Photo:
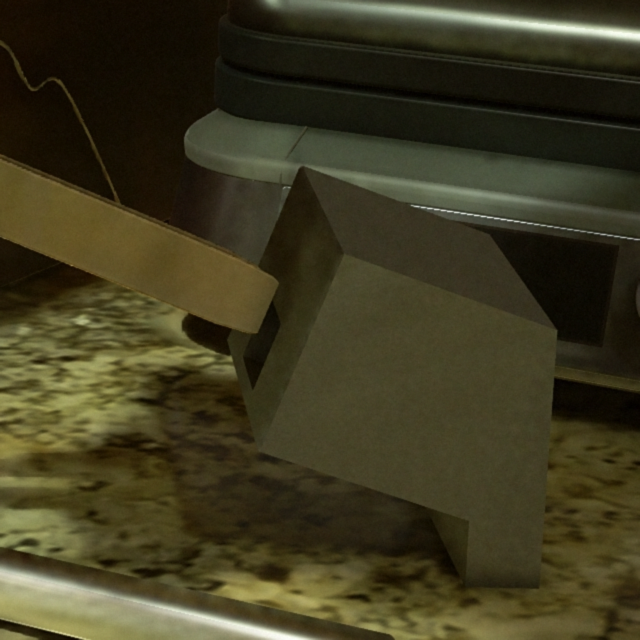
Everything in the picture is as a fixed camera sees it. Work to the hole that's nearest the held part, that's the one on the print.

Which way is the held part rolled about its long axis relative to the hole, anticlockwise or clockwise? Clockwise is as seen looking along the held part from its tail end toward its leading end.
anticlockwise
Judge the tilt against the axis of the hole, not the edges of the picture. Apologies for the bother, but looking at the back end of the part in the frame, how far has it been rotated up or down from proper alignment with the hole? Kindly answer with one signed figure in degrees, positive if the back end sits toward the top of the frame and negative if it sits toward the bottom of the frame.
+3°
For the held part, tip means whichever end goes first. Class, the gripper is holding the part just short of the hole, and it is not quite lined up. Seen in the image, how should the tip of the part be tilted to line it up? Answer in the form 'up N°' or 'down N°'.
up 3°
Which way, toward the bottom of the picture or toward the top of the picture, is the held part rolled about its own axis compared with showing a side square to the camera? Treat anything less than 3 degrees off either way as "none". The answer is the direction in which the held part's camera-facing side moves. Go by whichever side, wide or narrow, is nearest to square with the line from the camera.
down
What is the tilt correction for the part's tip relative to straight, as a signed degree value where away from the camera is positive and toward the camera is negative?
-2°
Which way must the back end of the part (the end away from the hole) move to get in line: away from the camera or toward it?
Away from the camera
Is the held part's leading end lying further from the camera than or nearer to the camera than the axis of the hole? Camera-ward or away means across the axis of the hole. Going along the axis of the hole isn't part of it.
nearer
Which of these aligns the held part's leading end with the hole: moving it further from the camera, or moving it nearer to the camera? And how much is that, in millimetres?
4.7 mm further
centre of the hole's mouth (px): (261, 340)
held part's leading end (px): (258, 300)
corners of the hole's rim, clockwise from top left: (269, 292), (281, 324), (252, 391), (242, 356)
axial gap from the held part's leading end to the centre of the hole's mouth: 5.4 mm
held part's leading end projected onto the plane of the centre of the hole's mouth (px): (277, 307)
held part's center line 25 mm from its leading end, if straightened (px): (172, 270)
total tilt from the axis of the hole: 4 degrees
